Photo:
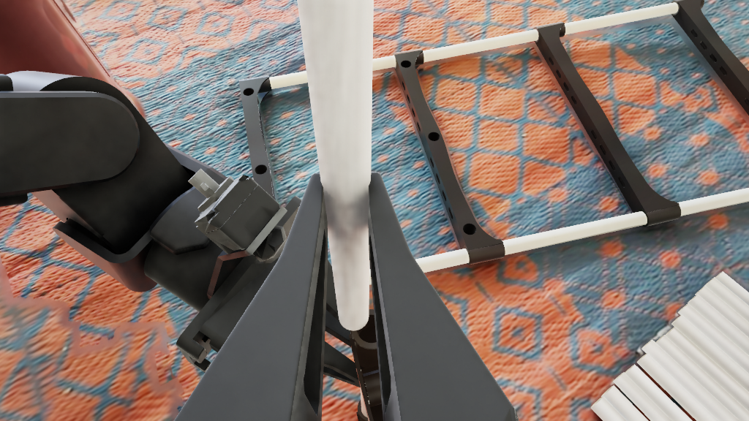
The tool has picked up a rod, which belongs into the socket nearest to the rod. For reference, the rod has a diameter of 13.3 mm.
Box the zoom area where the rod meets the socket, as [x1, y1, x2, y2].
[290, 240, 410, 360]
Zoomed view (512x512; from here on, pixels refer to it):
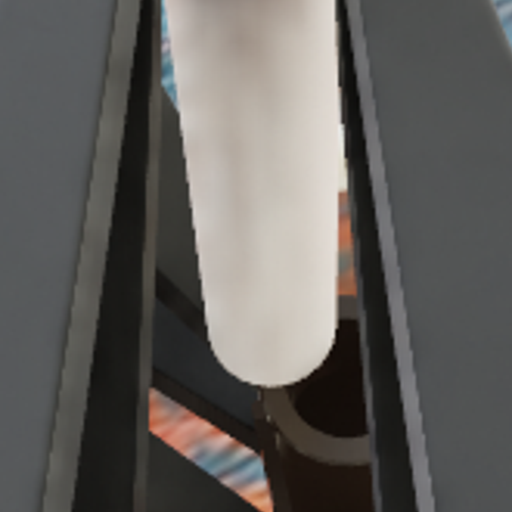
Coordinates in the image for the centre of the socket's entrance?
[346, 377]
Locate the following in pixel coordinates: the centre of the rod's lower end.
[271, 324]
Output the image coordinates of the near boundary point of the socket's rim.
[349, 438]
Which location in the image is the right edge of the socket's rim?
[409, 375]
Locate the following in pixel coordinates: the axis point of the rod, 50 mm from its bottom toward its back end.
[260, 120]
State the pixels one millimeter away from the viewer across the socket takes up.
8.8
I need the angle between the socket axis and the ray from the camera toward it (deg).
19°
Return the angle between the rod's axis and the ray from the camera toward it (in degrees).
20°
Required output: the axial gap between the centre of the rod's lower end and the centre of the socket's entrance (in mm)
13 mm
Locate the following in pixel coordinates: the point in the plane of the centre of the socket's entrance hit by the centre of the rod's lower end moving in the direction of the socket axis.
[274, 367]
